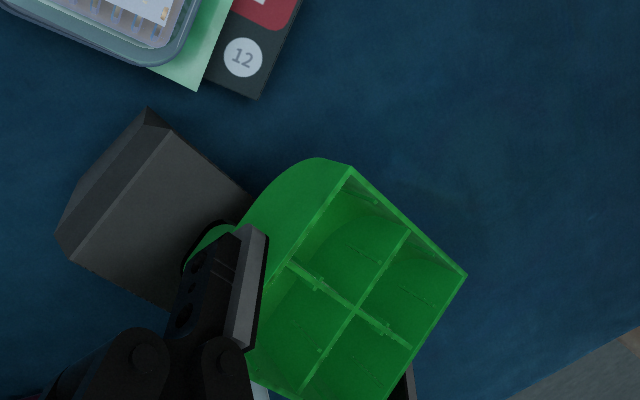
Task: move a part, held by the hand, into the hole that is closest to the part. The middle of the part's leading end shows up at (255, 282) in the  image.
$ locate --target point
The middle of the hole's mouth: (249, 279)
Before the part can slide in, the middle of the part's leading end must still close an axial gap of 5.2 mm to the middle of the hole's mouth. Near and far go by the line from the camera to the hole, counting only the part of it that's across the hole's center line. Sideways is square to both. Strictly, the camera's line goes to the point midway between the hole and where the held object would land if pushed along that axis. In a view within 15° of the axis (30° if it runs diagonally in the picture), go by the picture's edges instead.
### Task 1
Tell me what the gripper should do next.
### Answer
Tilt the part's back end 7° toward the top of the picture and 7° away from the viewer, pivoting on its leading end. Then guide it straight in.
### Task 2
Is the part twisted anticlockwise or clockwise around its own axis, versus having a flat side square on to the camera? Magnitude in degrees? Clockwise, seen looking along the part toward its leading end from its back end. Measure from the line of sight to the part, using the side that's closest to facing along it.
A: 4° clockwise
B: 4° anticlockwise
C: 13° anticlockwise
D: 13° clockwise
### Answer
C
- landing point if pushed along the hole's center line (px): (249, 278)
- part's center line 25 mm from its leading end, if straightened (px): (289, 305)
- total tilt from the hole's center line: 9°
